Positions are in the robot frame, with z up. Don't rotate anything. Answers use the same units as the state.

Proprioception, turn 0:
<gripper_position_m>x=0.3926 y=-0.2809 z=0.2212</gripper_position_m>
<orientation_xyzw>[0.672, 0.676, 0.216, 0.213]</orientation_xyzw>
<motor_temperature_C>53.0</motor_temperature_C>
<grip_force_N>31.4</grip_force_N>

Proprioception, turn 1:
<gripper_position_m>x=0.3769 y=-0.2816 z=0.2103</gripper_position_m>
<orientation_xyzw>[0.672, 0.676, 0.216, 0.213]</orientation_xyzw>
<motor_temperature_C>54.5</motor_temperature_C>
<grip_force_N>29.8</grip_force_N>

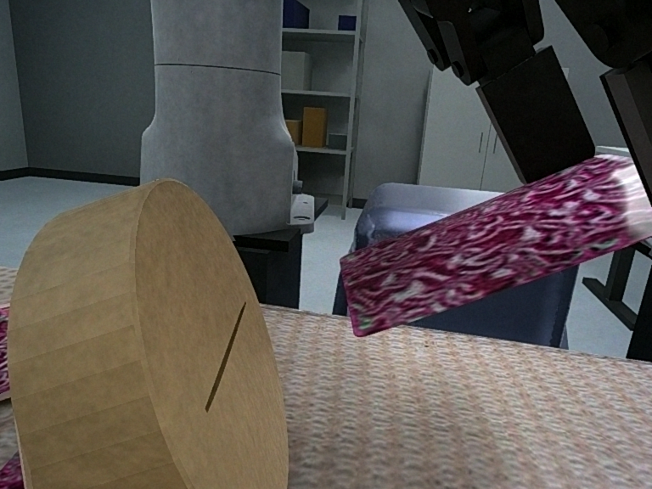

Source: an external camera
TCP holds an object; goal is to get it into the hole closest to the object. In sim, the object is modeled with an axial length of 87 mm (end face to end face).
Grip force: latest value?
29.8 N
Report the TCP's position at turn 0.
x=0.3926 y=-0.2809 z=0.2212
